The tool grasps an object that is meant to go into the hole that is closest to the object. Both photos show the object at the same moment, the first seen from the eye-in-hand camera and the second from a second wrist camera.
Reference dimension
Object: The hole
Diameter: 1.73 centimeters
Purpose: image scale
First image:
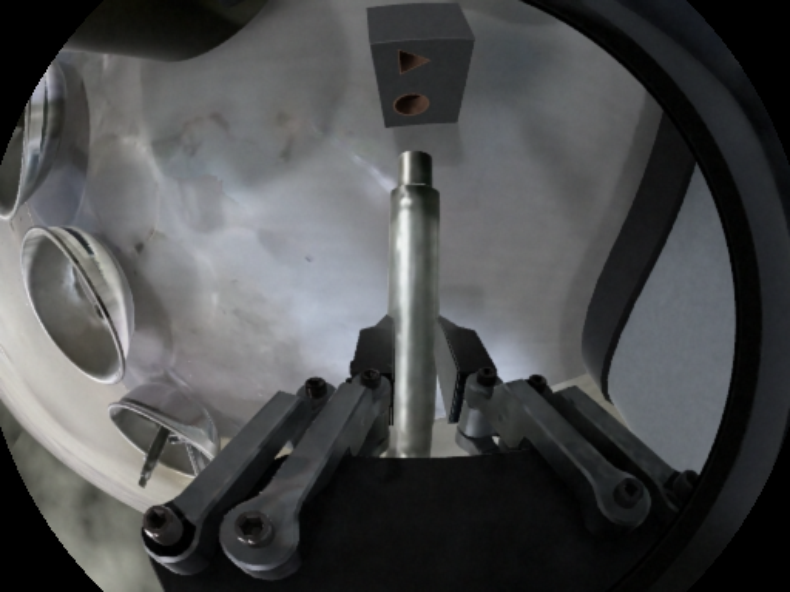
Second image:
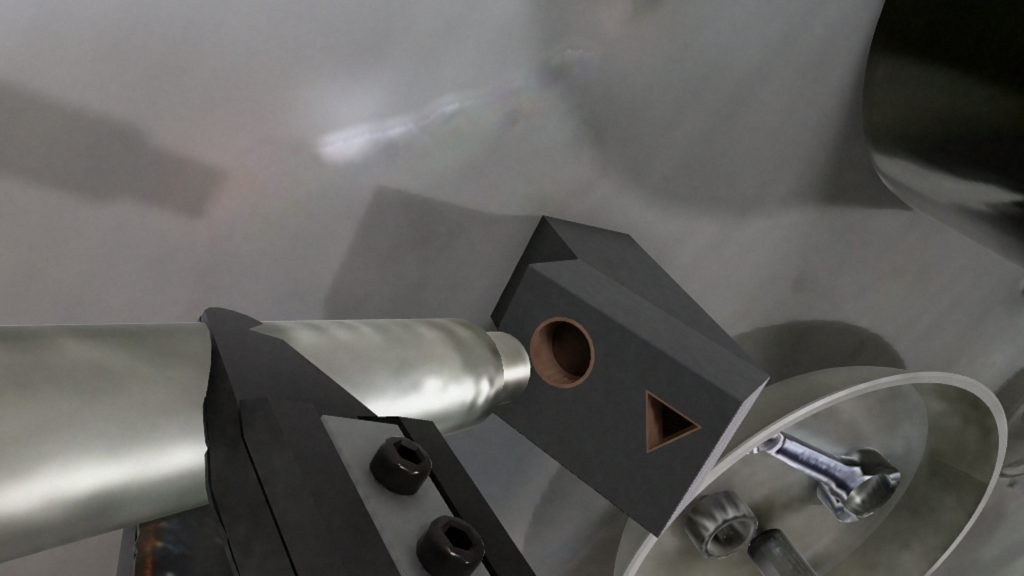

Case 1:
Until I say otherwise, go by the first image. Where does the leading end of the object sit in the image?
(415, 159)
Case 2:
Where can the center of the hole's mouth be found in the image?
(411, 104)
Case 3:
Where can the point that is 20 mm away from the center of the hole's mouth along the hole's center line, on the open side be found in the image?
(415, 133)
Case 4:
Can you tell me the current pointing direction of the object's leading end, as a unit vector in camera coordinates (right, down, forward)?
[0.02, -1.00, 0.03]
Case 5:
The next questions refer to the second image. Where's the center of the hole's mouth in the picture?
(561, 352)
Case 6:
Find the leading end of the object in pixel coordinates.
(497, 367)
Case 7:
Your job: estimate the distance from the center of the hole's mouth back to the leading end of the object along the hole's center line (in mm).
35.4
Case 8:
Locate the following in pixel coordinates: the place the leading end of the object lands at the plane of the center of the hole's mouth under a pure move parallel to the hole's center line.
(564, 345)
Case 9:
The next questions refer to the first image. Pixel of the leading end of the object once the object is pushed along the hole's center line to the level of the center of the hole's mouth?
(407, 105)
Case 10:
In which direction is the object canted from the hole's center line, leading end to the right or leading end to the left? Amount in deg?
7 degrees right
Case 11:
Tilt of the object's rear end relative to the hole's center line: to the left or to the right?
Left
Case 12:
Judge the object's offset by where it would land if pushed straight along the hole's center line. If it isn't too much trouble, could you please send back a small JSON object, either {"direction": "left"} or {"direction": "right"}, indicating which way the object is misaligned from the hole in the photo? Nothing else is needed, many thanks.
{"direction": "left"}
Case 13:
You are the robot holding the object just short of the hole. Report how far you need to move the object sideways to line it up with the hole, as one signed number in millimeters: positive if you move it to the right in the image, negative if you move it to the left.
+2.3 mm
